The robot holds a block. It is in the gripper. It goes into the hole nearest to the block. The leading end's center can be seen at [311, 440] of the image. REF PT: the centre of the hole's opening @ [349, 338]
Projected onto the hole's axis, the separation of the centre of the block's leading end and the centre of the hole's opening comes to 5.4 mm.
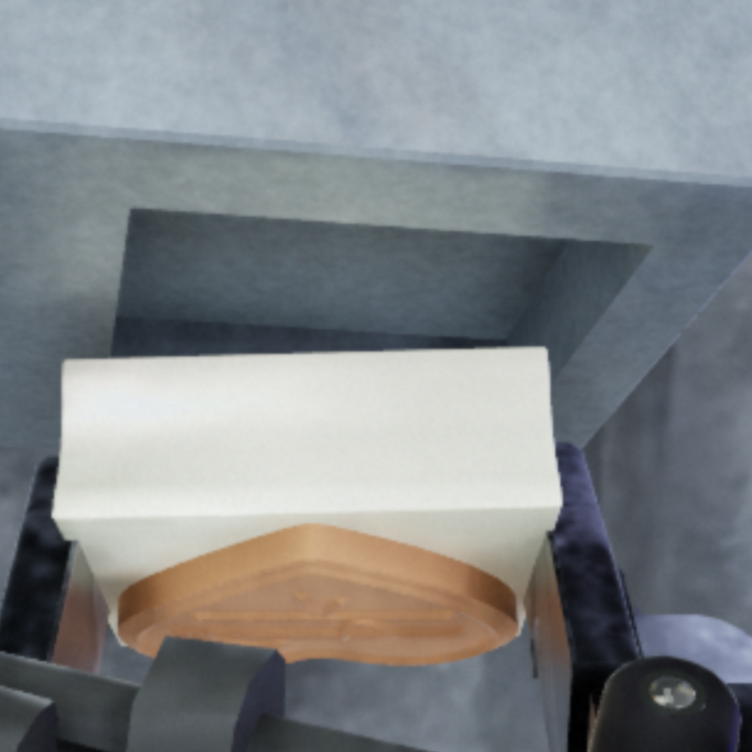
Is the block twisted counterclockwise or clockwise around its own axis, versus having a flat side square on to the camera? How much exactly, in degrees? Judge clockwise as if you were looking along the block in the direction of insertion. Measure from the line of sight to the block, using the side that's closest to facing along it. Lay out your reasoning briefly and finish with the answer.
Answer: Across its leading end, its midline runs from [97, 445] to [526, 434]
Square to the camera, that would run from [96, 443] to [525, 436]
So it's rolled about 1° counterclockwise
Final answer: Counterclockwise, 1°

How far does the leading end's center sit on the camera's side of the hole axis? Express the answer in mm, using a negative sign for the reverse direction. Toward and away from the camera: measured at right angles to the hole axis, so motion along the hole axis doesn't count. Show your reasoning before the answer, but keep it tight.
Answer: Leading end at [311, 440], hole at [349, 338]
Gap along the axis ≈ 5.4 mm
Pushed straight in, it lands at [310, 398]
Its miss has a component of 59.4 px away from the camera
Scale that way ≈ 3.49 px/mm
Offset = 59.4 / 3.49 = 17.0 mm
Final answer: -17.0

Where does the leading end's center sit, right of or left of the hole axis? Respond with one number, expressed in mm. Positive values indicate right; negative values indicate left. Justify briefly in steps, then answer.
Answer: Leading end at [311, 440], hole at [349, 338]
Gap along the axis ≈ 5.4 mm
Pushed straight in, it lands at [310, 398]
Its miss has a component of 40.0 px left
Scale that way ≈ 8.6 px/mm
Offset = 40.0 / 8.6 = 4.7 mm
Final answer: -4.7

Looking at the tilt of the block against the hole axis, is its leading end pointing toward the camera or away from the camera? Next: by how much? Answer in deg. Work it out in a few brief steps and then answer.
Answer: If it were straight, the block would be seen about 69° from end-on
It's seen about 69° from end-on
Its rear end leans 69 - 69 = 0°
Final answer: 0°

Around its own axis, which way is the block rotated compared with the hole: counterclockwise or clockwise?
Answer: Counterclockwise

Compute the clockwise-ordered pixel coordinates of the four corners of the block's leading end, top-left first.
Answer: [62, 358], [547, 345], [509, 505], [125, 514]

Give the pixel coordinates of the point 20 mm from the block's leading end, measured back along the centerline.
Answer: [314, 606]

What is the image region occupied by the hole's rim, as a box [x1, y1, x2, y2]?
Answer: [102, 207, 654, 435]

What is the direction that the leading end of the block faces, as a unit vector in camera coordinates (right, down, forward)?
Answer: [-0.01, -0.87, 0.48]

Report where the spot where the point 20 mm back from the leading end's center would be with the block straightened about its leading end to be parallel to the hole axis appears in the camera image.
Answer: [313, 606]

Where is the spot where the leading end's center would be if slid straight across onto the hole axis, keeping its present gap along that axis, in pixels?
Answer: [350, 382]
